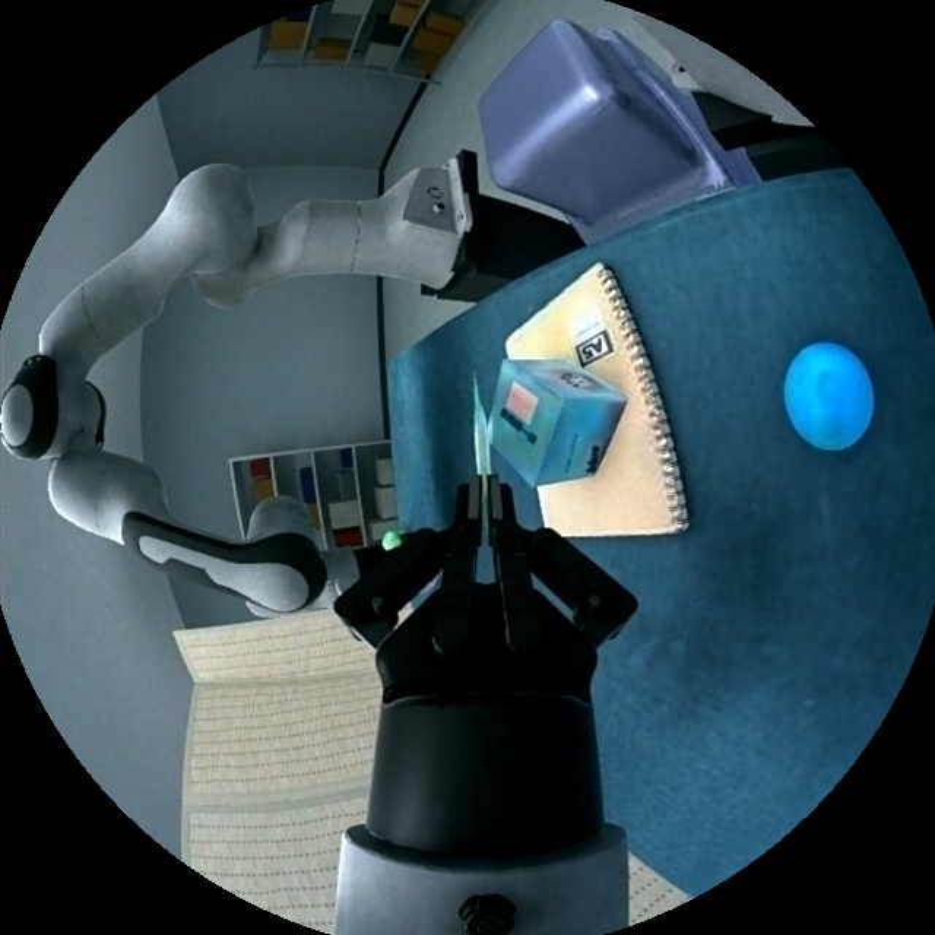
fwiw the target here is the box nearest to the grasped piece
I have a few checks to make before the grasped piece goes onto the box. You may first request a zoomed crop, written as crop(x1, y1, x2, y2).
crop(420, 260, 710, 550)
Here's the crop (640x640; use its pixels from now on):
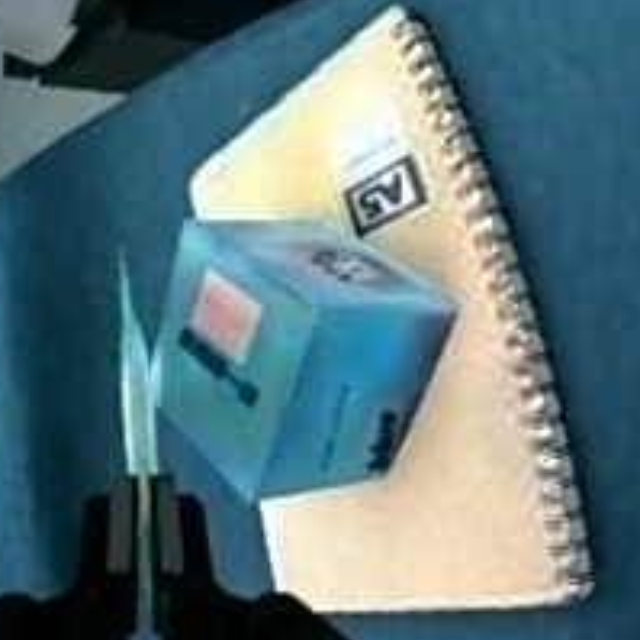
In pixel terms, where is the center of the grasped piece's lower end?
[152, 413]
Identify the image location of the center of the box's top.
[216, 356]
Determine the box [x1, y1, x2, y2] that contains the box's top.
[143, 215, 318, 511]
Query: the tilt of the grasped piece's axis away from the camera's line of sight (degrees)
88 degrees
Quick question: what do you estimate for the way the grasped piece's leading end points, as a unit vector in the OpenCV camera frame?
[1.00, -0.08, -0.03]
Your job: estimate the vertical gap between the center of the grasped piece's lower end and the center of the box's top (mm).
29.7 mm
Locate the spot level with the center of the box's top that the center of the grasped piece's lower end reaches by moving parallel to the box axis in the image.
[228, 405]
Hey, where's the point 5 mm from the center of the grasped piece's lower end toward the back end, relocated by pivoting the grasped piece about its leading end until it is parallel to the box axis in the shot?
[138, 414]
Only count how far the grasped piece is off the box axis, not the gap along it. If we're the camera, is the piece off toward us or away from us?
toward us
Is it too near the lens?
Yes
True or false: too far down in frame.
True
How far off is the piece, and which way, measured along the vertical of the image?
16.4 mm toward the bottom
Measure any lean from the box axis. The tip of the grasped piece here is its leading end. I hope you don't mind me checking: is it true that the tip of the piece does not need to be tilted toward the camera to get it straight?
Yes
